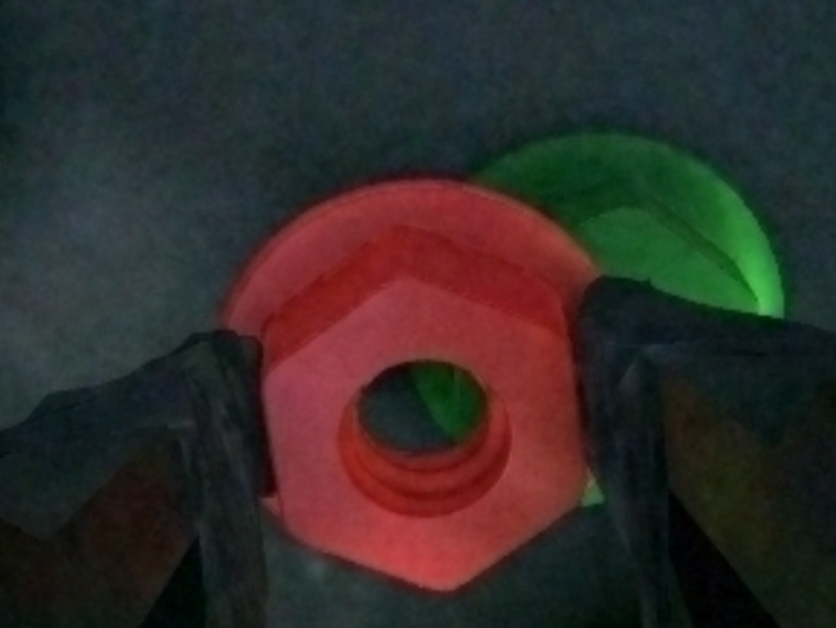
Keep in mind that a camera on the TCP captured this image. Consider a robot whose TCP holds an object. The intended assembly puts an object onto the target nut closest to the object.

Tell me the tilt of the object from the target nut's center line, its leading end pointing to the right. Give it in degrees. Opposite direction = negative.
-0.4
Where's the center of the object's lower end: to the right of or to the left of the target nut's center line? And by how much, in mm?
15.7 mm left
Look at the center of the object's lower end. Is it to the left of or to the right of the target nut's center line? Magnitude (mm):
15.7 mm left
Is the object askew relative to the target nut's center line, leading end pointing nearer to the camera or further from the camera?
Nearer
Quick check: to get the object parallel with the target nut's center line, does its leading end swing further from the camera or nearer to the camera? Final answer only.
Further
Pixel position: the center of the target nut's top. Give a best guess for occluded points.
(608, 359)
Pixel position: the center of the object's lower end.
(419, 373)
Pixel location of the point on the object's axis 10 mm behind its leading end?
(423, 423)
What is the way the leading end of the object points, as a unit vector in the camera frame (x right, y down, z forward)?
[-0.01, -0.32, 0.95]
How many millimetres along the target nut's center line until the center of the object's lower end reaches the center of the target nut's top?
1.5 mm
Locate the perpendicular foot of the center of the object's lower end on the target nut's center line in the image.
(610, 365)
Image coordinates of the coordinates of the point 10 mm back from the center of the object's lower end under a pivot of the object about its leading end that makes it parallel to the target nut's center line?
(421, 415)
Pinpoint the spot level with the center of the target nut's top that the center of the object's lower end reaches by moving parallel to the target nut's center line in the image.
(419, 367)
